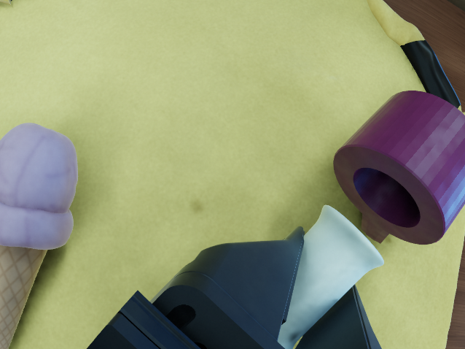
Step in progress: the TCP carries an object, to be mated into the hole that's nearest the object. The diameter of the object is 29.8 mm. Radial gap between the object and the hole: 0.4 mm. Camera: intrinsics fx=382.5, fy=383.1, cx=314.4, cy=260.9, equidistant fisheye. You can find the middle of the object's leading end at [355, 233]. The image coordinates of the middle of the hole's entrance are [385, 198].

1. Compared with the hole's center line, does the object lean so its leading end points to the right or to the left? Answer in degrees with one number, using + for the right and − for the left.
5
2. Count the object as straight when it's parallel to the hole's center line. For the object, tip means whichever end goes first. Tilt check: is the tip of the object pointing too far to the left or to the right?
right
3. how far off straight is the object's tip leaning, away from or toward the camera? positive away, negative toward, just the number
-14°
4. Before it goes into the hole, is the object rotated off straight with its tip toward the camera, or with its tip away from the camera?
It's rotated with its tip toward the camera.
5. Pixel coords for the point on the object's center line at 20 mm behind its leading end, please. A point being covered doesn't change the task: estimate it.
[316, 273]
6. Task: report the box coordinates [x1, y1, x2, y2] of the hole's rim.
[353, 167, 420, 227]
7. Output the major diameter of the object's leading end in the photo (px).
84
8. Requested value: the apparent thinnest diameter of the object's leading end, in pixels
10
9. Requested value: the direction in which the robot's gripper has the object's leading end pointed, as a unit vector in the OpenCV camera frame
[0.70, -0.71, -0.01]
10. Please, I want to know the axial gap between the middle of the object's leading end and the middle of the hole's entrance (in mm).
18
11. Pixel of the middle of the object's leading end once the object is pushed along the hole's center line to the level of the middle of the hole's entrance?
[384, 198]
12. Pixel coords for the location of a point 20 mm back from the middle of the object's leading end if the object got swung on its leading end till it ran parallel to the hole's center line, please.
[320, 275]
